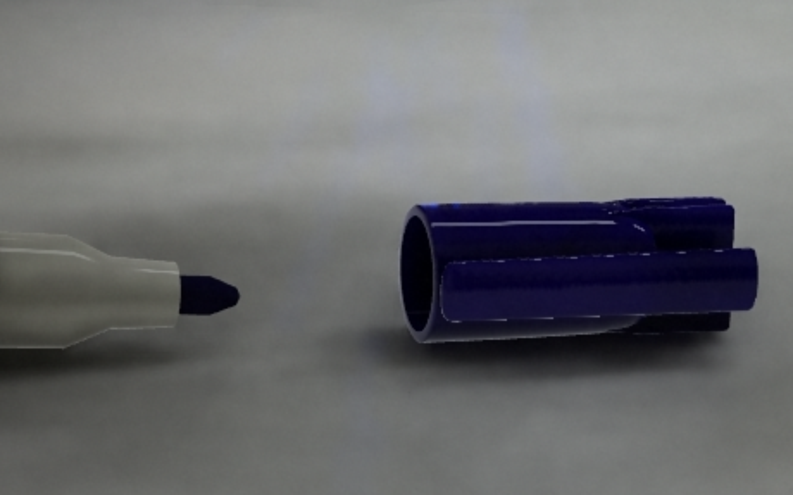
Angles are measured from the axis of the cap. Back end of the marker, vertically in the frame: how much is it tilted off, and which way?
4°, up
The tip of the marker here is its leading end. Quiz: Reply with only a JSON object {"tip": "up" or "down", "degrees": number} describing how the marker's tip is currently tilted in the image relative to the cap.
{"tip": "down", "degrees": 4}
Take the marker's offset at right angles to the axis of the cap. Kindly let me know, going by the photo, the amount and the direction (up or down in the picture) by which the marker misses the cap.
Down, 2 mm
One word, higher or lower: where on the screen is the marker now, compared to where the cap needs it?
lower
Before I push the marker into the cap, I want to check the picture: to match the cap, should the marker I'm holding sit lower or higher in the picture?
higher
